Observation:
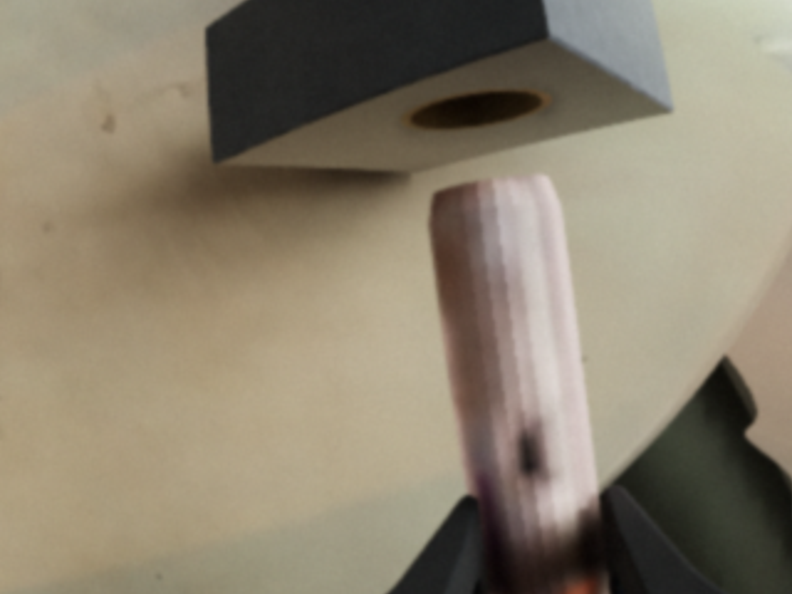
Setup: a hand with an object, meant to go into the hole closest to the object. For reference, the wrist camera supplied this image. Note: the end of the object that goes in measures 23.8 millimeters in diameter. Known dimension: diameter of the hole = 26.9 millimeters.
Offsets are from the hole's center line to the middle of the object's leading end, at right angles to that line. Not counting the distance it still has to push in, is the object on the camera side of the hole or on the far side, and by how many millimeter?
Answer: On the camera side, 13 mm.

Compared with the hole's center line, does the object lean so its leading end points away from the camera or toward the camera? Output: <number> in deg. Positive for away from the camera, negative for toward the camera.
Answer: 1
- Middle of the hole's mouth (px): [476, 111]
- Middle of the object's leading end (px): [490, 186]
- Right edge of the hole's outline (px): [543, 101]
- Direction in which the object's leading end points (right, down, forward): [-0.15, -0.99, -0.03]
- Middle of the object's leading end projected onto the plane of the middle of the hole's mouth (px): [476, 93]
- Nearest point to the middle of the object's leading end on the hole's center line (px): [488, 194]
